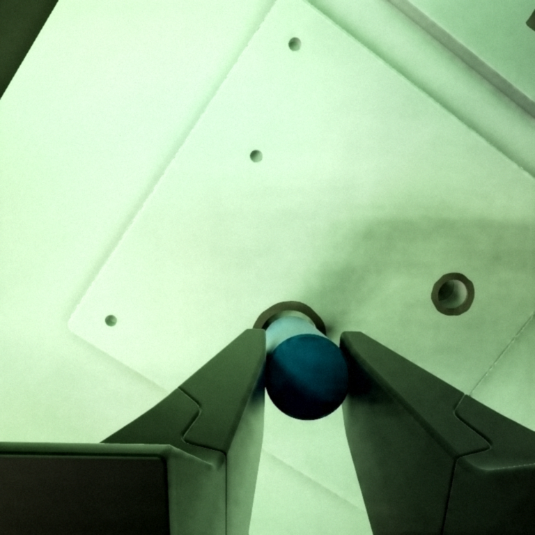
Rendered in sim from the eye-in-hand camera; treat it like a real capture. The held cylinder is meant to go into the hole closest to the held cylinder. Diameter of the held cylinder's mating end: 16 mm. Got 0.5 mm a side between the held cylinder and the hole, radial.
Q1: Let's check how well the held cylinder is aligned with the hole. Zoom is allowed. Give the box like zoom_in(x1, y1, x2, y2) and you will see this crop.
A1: zoom_in(210, 300, 440, 530)
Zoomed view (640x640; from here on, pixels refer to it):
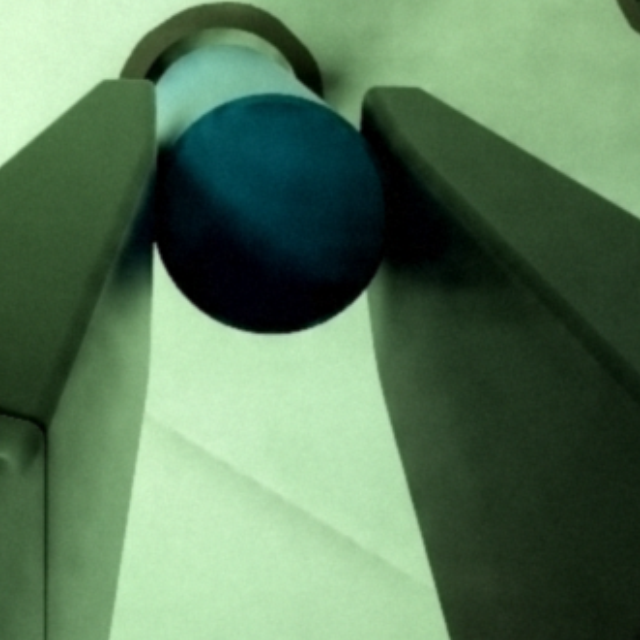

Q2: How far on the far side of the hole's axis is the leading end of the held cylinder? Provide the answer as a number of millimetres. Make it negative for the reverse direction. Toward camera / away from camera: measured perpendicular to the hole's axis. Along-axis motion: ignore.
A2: +0.2

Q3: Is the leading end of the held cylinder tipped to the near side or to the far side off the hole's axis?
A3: far side

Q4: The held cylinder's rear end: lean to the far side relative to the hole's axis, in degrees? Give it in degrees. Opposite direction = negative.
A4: -13
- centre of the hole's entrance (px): (219, 107)
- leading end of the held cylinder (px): (225, 122)
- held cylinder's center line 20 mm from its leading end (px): (239, 150)
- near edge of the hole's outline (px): (198, 30)
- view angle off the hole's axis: 19 degrees
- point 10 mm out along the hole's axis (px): (228, 141)
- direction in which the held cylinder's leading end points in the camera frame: [-0.02, 0.03, 1.00]
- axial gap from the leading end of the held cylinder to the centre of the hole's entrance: 4.2 mm
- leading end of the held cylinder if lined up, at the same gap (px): (223, 121)
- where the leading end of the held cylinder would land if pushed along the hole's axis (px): (221, 109)
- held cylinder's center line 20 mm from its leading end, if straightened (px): (246, 199)
